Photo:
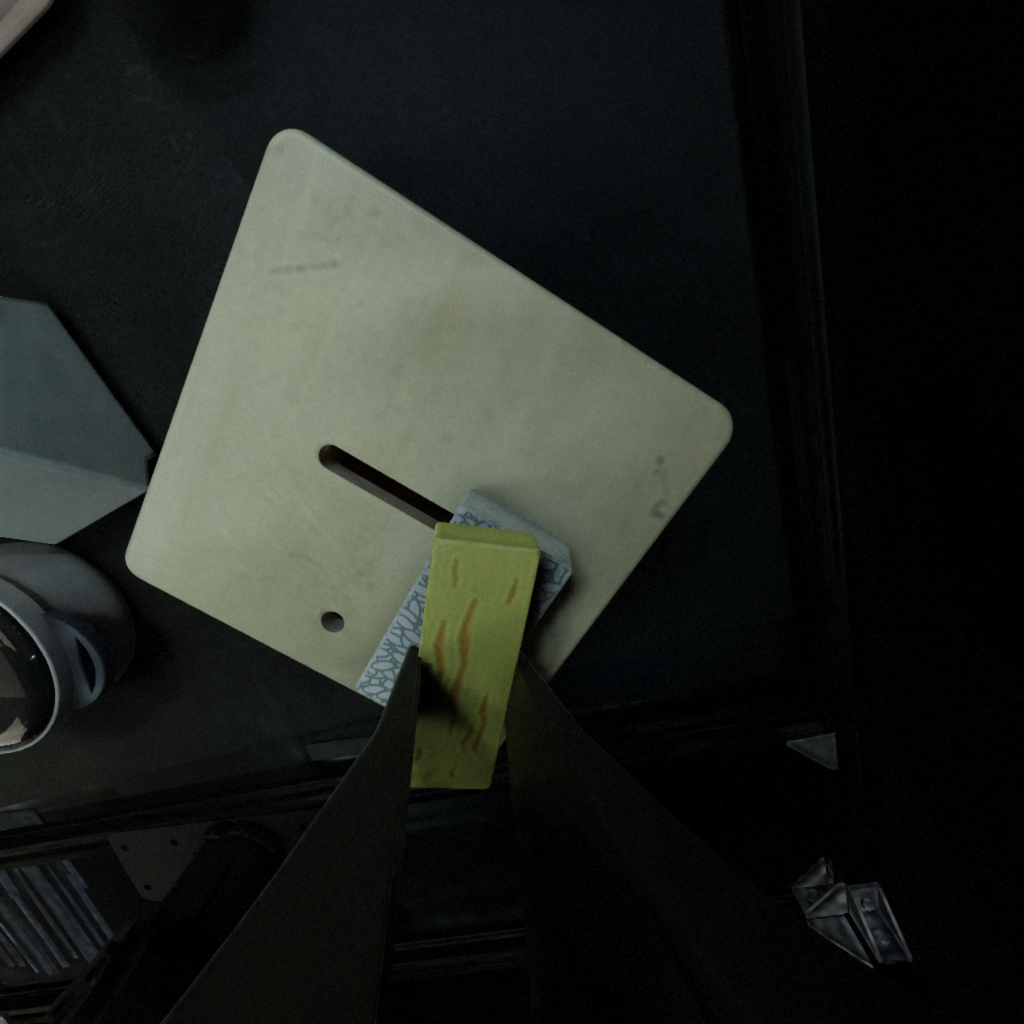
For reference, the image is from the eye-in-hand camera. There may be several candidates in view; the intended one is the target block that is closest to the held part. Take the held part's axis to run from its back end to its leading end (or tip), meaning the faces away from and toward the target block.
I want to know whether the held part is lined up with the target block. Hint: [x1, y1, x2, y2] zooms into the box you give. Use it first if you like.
[230, 480, 640, 890]
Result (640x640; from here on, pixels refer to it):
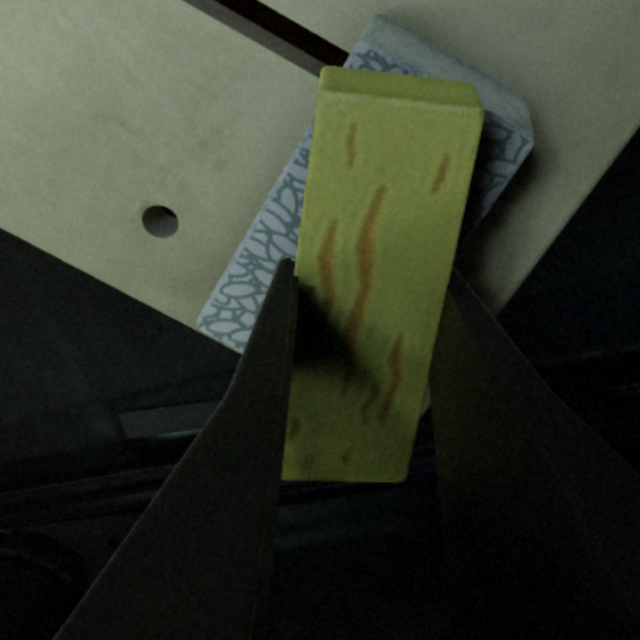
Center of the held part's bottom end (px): [366, 269]
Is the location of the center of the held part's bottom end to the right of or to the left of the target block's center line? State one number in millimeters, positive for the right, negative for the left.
4
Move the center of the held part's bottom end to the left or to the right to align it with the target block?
Left
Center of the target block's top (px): [354, 242]
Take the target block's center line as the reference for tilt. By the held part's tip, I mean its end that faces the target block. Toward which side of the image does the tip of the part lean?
Left
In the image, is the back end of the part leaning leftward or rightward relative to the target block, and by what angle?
Rightward, 10.3°
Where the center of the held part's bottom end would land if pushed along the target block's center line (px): [372, 248]
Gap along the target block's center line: 7 mm
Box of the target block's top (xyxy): [194, 43, 534, 410]
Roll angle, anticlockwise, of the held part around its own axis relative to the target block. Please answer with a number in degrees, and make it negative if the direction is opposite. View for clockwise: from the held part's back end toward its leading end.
20.5
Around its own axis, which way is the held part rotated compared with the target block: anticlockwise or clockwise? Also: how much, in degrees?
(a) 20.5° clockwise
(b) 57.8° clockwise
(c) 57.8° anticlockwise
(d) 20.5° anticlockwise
d
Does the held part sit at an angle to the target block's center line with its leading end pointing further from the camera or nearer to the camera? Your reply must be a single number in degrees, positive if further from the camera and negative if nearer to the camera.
-0.5
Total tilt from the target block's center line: 10.3°
